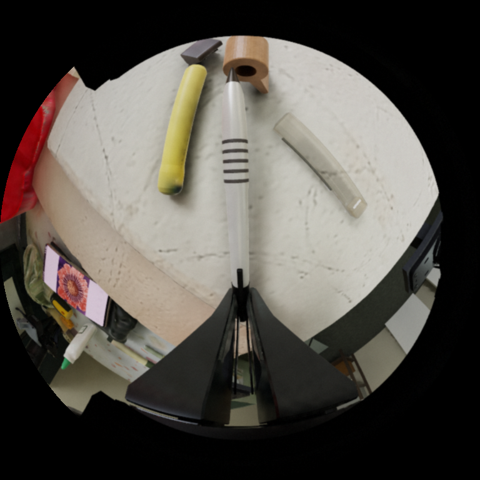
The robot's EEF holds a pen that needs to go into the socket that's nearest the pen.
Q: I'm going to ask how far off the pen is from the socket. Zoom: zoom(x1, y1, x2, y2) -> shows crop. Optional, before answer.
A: zoom(170, 30, 270, 130)
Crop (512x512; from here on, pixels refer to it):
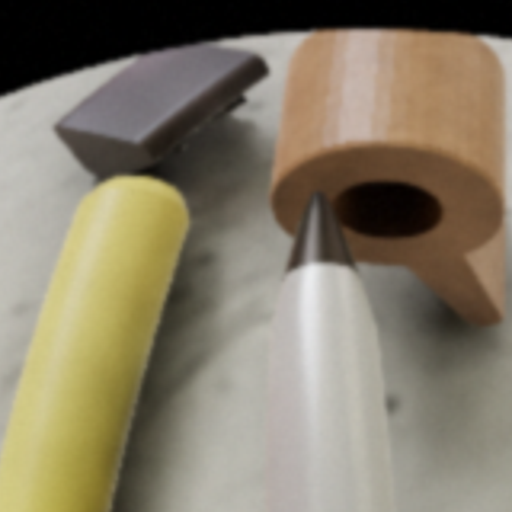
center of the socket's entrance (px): (387, 210)
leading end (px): (318, 191)
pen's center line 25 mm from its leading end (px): (326, 436)
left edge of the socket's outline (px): (331, 207)
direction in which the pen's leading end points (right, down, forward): [-0.03, -0.90, -0.43]
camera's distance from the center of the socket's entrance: 8.8 cm
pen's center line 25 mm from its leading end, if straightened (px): (297, 427)
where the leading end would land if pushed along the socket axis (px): (319, 179)
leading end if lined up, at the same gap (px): (386, 223)
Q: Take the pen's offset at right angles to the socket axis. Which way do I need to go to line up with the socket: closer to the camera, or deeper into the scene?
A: Deeper into the scene.
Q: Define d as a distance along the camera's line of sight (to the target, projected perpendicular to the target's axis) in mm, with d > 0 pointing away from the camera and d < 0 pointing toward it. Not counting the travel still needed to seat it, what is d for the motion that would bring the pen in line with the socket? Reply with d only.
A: 5
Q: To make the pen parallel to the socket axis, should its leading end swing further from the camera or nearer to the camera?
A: further
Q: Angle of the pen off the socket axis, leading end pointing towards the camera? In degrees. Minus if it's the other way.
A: 5
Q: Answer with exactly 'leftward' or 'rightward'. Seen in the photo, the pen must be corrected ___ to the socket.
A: rightward
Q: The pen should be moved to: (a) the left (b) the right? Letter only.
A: b
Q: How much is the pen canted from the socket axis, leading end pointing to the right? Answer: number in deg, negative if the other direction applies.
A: -5
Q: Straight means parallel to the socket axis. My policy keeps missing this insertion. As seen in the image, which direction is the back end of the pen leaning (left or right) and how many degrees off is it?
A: Right, 5 degrees
